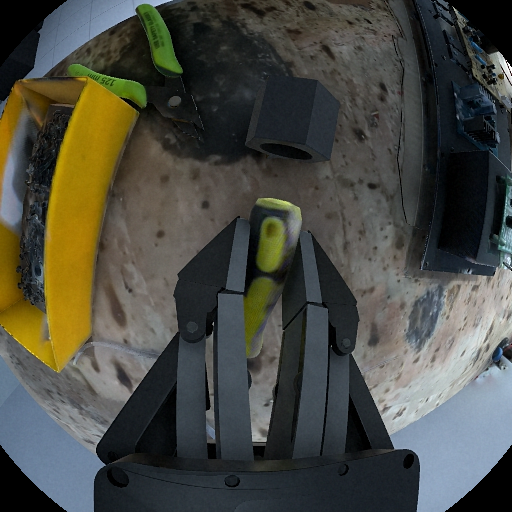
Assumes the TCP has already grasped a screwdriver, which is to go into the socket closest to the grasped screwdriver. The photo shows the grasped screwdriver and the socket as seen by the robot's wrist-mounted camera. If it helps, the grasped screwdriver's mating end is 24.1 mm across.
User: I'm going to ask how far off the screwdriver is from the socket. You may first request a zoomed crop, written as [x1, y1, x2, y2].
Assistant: [130, 80, 420, 370]
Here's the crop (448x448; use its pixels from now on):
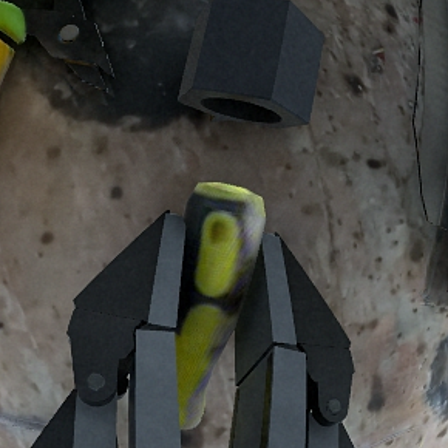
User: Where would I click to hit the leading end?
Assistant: (231, 185)
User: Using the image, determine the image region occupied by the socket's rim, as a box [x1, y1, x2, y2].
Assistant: [199, 97, 282, 123]
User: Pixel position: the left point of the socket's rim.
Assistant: (199, 102)
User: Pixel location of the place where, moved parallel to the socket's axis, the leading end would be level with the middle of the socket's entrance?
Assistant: (247, 109)
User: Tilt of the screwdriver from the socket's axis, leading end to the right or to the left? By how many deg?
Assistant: 0.0°
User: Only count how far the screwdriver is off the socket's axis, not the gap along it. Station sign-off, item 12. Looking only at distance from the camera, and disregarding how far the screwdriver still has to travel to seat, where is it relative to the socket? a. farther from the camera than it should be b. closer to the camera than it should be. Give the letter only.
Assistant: b
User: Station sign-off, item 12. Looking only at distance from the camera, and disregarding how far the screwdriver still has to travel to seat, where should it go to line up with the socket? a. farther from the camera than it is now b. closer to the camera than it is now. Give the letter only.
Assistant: a
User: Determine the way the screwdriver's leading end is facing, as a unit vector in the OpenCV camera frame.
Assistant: [0.20, -0.94, -0.29]
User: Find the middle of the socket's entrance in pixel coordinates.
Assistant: (241, 111)
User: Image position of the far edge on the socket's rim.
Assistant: (239, 119)
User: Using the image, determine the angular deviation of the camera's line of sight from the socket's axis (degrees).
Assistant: 77.2
